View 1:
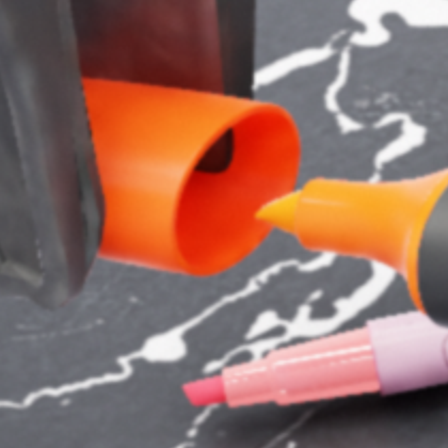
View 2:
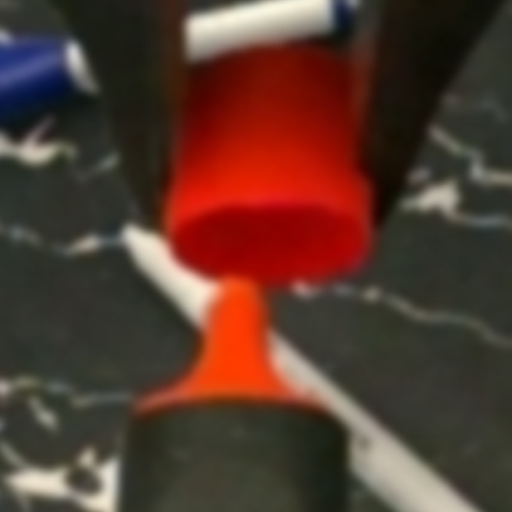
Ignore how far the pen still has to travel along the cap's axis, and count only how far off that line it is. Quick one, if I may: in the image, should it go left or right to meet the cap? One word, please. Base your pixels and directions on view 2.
right

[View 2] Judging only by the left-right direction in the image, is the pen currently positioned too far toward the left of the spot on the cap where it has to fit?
Yes

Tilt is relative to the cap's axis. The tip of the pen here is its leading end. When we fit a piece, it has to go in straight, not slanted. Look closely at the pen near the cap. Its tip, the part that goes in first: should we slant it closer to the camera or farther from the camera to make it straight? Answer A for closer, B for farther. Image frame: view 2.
A

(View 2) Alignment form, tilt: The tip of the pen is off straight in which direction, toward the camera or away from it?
The tip is off straight by 3° away from the camera.
